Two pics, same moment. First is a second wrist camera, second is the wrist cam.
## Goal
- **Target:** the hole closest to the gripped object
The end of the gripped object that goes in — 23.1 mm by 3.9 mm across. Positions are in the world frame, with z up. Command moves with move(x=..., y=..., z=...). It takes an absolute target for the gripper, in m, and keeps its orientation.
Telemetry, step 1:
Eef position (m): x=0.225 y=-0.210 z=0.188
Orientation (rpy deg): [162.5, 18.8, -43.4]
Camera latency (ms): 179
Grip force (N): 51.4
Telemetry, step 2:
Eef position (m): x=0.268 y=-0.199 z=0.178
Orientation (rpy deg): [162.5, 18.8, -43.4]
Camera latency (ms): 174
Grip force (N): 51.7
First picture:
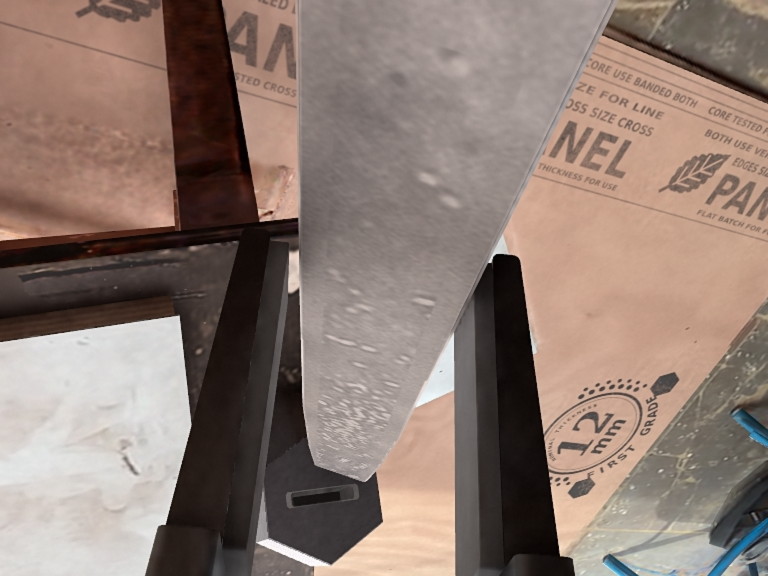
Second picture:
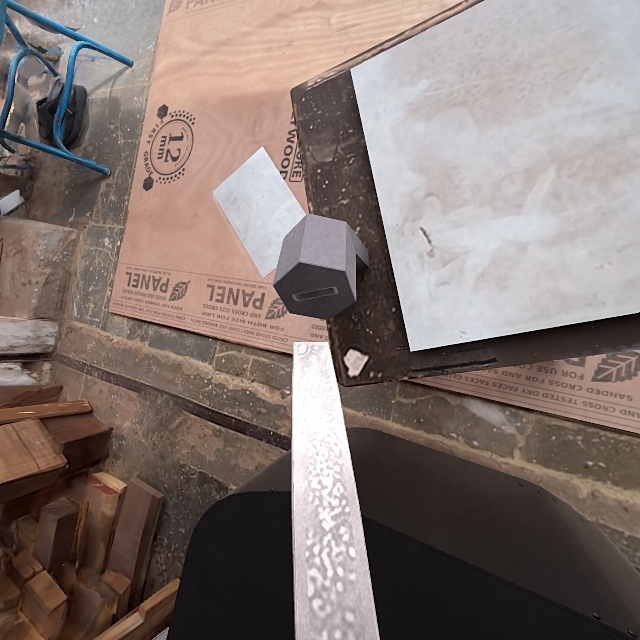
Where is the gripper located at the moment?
x=0.268 y=-0.199 z=0.178
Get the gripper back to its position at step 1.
move(x=0.225, y=-0.210, z=0.188)
